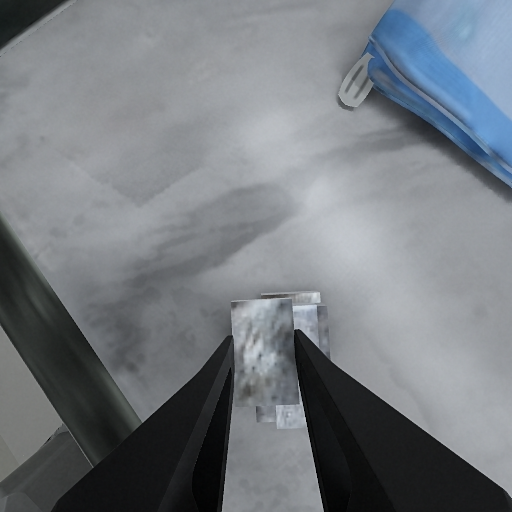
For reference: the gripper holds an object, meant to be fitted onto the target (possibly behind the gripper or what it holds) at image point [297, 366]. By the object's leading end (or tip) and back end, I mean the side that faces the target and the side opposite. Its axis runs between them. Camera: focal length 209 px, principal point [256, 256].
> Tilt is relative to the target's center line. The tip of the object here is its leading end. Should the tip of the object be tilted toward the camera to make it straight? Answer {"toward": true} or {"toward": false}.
{"toward": true}
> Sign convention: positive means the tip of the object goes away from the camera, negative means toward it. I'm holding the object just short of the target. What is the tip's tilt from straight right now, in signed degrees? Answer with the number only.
3
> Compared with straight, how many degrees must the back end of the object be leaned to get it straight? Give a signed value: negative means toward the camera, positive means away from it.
+3°
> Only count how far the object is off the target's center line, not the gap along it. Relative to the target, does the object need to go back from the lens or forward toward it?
Back from the lens, 21.8 mm.
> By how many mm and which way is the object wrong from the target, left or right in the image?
16.1 mm left
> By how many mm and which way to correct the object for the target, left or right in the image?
16.1 mm right
